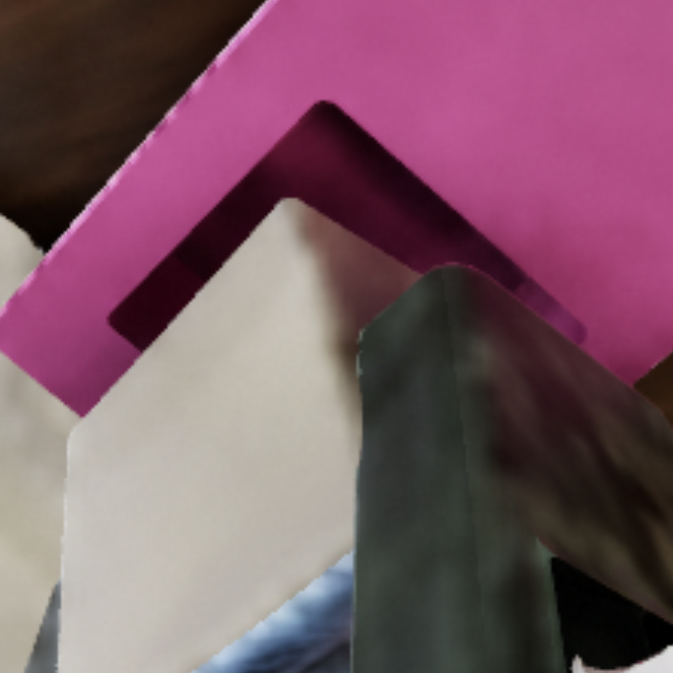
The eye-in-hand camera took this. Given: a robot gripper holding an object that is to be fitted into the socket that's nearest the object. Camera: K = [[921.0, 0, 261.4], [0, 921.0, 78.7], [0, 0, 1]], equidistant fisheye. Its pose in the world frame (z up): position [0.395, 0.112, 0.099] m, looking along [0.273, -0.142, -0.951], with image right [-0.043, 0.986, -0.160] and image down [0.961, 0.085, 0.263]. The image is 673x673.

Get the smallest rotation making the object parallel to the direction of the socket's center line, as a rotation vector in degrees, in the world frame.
[17, -7, 0]
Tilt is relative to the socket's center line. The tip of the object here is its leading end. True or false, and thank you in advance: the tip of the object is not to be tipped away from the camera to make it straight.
False
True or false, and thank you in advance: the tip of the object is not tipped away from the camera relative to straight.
True
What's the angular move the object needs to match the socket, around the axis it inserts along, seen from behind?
2 degrees clockwise
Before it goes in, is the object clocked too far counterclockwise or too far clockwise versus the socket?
counterclockwise
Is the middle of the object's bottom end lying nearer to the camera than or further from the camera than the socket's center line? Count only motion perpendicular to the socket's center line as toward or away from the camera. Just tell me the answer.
Further
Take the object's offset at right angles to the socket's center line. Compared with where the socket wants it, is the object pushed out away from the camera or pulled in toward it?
Pushed out
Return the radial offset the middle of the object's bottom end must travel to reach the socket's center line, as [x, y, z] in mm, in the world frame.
[-1.9, 1.3, 0.0]
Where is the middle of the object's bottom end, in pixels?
[316, 398]
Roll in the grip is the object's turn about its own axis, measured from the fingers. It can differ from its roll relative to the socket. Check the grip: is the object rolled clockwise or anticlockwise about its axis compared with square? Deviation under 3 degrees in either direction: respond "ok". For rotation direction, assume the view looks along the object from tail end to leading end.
ok
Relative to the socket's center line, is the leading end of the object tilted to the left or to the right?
Left
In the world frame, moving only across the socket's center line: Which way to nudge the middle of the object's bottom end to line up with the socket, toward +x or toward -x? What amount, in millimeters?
-x, 1.9 mm
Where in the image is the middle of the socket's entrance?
[343, 332]
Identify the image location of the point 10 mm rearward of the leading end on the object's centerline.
[343, 492]
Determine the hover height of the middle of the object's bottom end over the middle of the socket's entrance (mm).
7.1 mm
